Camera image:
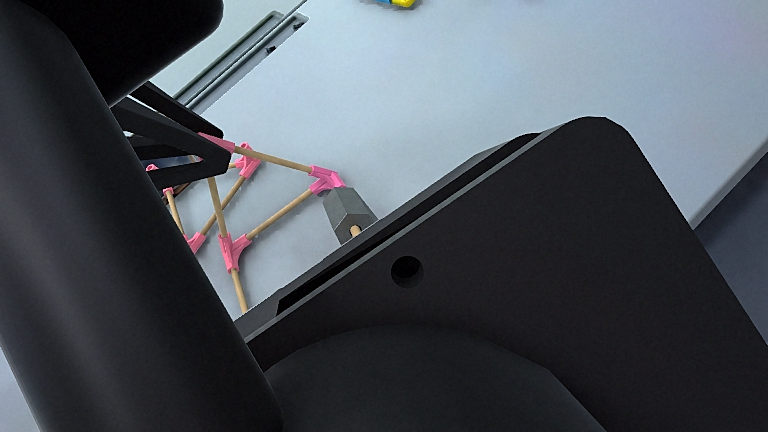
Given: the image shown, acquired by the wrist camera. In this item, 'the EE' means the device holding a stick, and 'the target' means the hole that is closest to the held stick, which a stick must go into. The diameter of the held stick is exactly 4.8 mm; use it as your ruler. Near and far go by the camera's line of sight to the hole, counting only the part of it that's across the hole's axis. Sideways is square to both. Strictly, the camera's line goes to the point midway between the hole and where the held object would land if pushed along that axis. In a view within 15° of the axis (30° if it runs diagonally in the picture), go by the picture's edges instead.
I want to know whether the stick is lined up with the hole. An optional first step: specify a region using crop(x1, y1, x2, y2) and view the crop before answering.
crop(290, 160, 390, 260)
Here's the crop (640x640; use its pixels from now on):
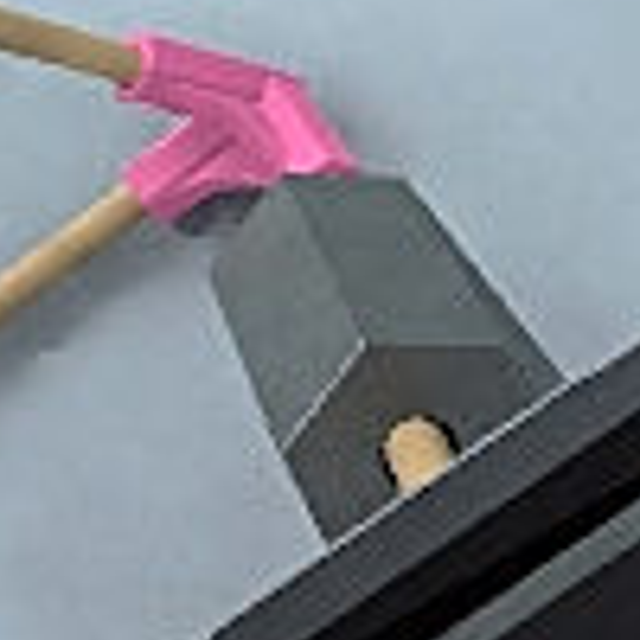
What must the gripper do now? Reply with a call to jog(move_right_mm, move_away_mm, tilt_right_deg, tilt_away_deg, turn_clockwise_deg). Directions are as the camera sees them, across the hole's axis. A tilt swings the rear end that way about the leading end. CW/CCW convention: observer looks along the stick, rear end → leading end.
jog(0.0, 2.9, 1, -4, 0)
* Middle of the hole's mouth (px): (419, 455)
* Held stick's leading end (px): (413, 442)
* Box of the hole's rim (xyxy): [379, 418, 460, 491]
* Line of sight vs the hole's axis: 31°
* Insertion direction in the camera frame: [-0.29, -0.44, 0.85]
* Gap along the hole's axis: 2.5 mm
